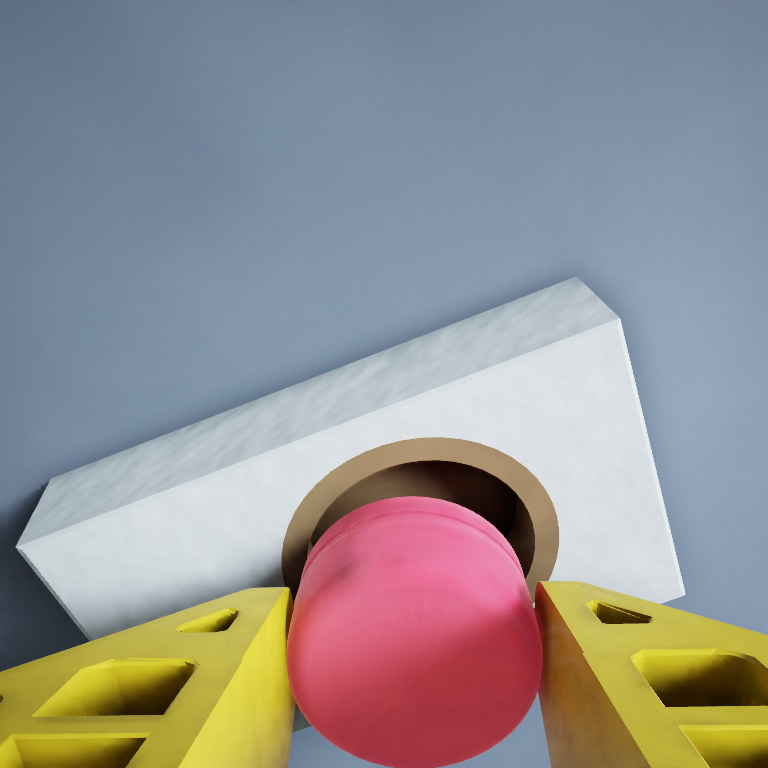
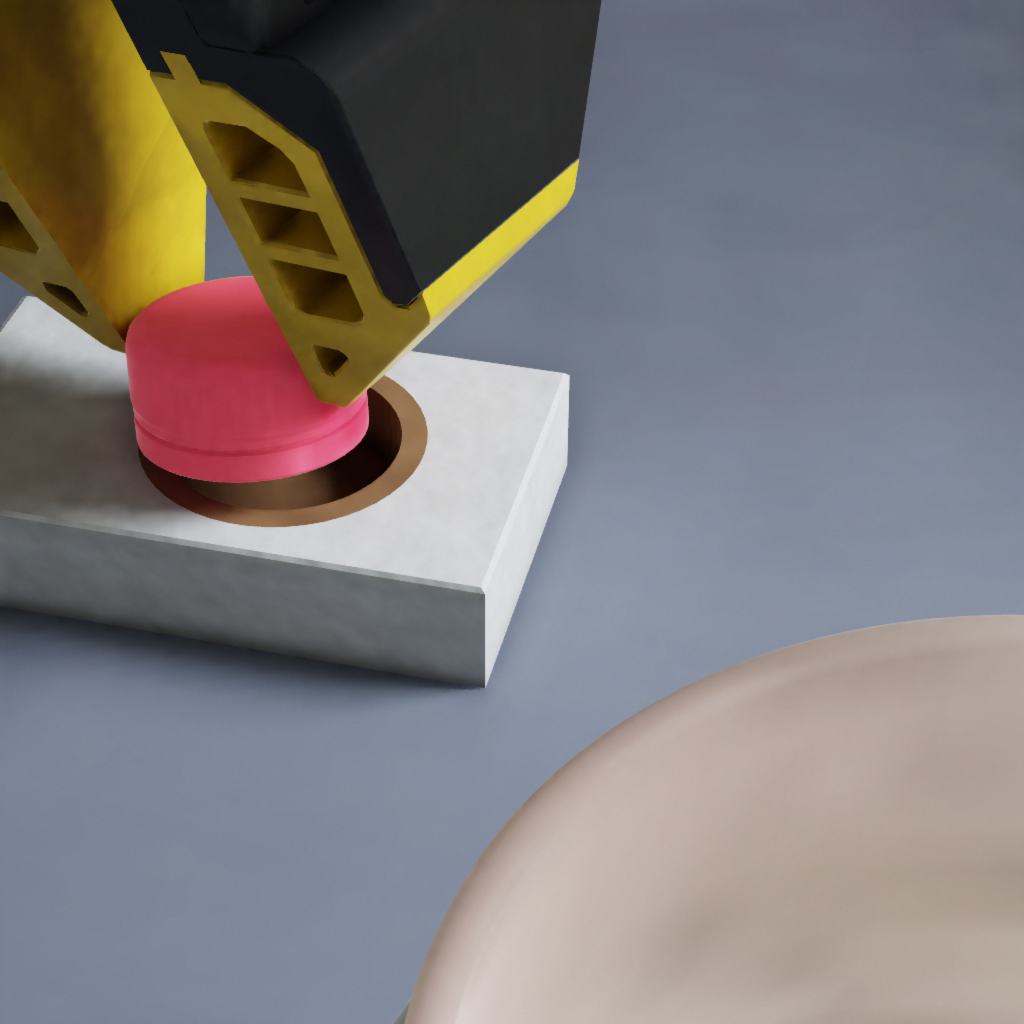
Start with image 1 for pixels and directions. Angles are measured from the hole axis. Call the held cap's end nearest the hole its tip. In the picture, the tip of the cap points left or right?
right

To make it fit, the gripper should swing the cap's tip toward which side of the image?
Left

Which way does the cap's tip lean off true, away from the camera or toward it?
Away

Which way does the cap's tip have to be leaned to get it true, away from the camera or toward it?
Toward

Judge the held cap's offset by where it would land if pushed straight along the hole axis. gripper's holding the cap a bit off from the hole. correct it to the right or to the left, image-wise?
to the right

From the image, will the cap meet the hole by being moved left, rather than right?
No

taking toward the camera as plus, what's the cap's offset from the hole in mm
-3.6 mm
